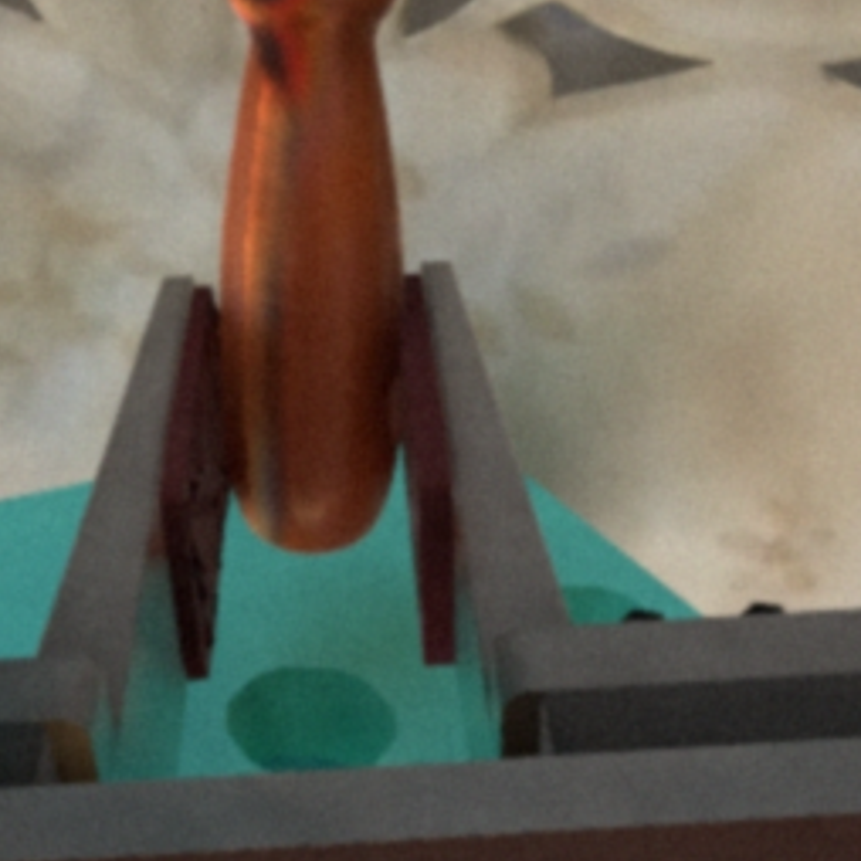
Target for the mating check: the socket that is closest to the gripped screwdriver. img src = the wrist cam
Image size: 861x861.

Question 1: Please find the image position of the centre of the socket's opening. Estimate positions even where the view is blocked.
(311, 720)
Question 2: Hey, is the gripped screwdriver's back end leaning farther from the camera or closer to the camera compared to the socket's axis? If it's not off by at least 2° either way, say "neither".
farther
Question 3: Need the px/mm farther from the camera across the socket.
5.2
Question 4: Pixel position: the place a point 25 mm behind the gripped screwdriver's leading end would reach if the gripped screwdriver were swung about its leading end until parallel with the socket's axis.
(329, 344)
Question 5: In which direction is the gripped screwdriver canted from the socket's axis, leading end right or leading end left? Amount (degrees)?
5° right
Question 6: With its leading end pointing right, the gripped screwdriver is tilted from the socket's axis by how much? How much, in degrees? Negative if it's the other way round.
+5
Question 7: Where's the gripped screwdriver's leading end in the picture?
(311, 540)
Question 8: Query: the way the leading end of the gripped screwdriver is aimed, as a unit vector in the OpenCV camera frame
[-0.02, 0.92, 0.40]
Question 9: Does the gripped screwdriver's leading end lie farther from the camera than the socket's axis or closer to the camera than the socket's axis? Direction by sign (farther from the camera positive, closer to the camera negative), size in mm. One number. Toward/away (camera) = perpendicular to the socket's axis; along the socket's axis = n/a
-2.5
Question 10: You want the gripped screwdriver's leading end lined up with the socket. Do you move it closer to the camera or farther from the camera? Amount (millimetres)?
2.5 mm farther
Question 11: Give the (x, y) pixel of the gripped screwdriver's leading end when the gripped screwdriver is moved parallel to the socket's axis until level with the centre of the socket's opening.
(294, 731)
